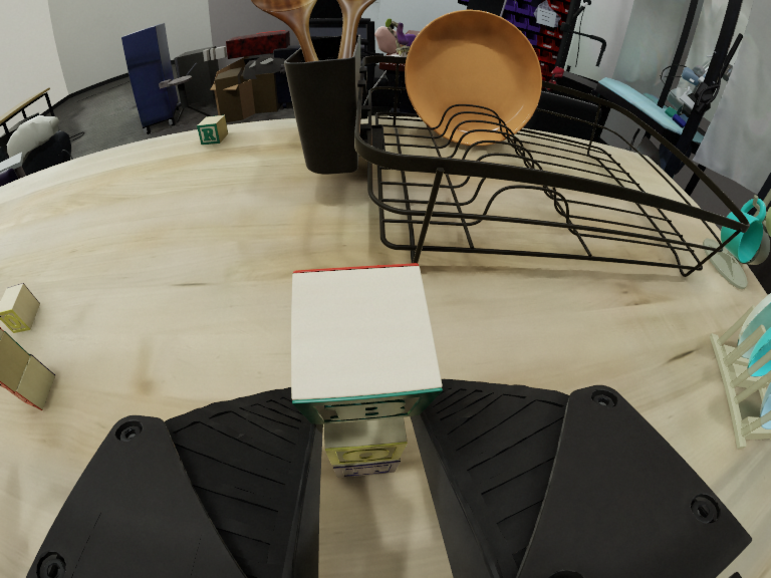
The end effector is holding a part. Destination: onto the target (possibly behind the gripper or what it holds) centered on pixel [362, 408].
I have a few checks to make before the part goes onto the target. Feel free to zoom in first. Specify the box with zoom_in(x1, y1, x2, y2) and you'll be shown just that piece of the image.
zoom_in(230, 270, 480, 520)
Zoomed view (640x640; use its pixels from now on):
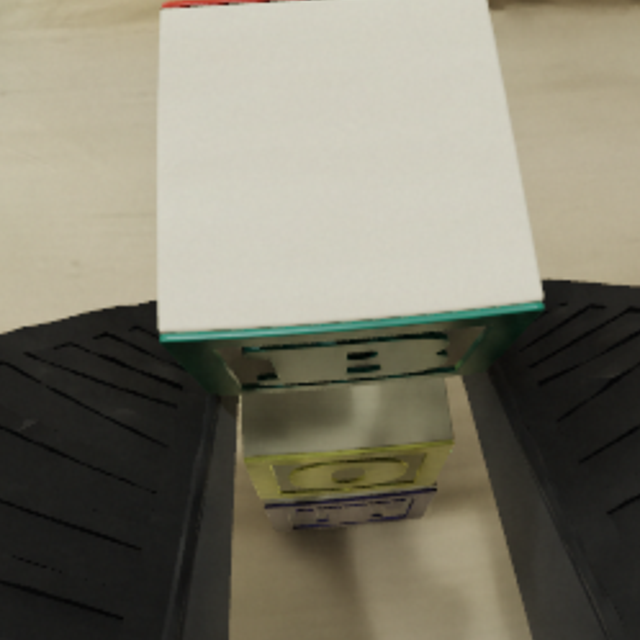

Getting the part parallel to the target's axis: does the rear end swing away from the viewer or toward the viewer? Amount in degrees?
Away, 10°

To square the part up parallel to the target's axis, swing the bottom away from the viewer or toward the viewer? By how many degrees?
Toward, 10°

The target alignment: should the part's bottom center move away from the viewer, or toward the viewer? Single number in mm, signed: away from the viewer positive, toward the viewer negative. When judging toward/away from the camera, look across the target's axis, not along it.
0.0

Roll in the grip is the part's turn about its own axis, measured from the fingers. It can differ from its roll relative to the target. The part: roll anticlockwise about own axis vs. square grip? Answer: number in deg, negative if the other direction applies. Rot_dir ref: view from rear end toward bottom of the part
1

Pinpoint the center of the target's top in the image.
(339, 354)

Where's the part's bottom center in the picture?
(335, 253)

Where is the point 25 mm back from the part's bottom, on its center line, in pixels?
(336, 165)

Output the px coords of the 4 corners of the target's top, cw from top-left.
(233, 267), (426, 254), (456, 444), (241, 462)

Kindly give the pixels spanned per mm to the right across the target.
7.0

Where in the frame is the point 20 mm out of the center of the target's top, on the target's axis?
(340, 299)

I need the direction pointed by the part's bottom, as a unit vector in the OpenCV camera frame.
[-0.07, 0.51, 0.86]

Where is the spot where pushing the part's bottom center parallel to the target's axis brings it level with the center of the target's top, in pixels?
(334, 354)

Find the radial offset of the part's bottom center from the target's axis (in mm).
0.7 mm
